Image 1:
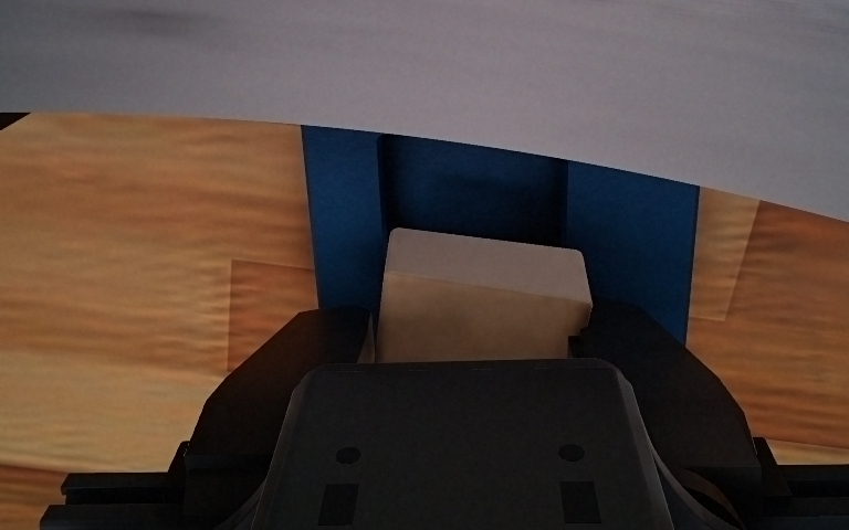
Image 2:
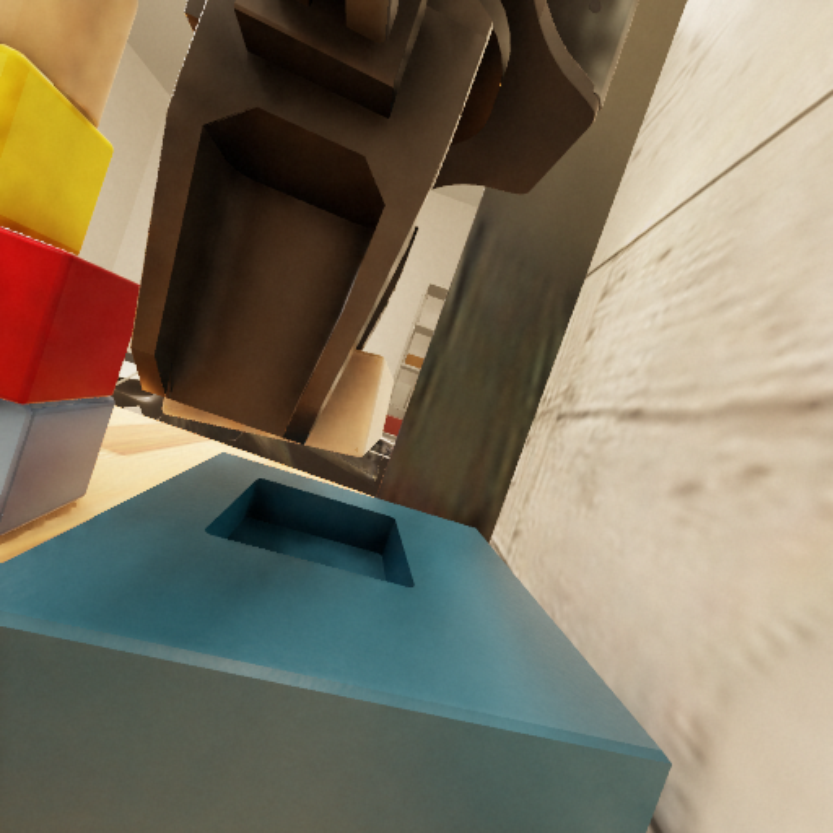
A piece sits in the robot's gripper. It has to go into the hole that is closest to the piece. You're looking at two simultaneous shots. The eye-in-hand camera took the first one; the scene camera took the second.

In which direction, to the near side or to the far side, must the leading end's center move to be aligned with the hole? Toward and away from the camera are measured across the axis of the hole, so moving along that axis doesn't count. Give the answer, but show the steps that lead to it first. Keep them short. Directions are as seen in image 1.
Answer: Image 1: leading end at (473, 315), hole at (473, 220)
Image 2: leading end at (293, 429), hole at (323, 523)
Let g be the gap along the axis, d the offset away from image 1's camera, and s the offset to the right in image 1
s ≈ -0.5 mm
In image 1 it looks 15.2 mm out along the axis: 0.38 g + 0.93 d = 15.2
In image 2 it looks 13.8 mm out along the axis: 0.94 g - 0.02 d - 0.34 s = 13.8
Solving: g = 14.7 mm, d = 10.3 mm
Final answer: Near side
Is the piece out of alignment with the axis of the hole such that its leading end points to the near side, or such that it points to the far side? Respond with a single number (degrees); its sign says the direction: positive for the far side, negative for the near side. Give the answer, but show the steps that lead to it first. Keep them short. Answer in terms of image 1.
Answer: If it were straight, the piece would be seen about 28° from end-on
It's seen about 35° from end-on
Its tail end leans 35 - 28 = 7° to the far side, so its leading end points to the near side
Final answer: -7
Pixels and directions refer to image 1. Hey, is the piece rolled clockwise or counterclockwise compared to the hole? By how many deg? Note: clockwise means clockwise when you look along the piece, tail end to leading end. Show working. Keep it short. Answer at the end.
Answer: Across its leading end, its midline runs from (381, 304) to (565, 326)
Matched to the hole, that would run from (381, 316) to (566, 314)
So it's rolled about 9° clockwise
Final answer: Clockwise, 9°
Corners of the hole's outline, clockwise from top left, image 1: (375, 134), (569, 129), (564, 300), (386, 304)
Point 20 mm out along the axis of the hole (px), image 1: (475, 270)
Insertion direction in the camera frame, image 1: [0.03, -0.42, 0.91]
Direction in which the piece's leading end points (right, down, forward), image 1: [0.04, -0.52, 0.85]
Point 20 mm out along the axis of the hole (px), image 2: (359, 420)
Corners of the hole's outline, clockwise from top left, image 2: (201, 532), (258, 477), (394, 517), (415, 589)
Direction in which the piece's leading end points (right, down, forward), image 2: [-0.22, 0.98, 0.03]
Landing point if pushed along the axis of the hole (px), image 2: (266, 506)
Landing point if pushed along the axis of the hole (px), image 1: (472, 276)
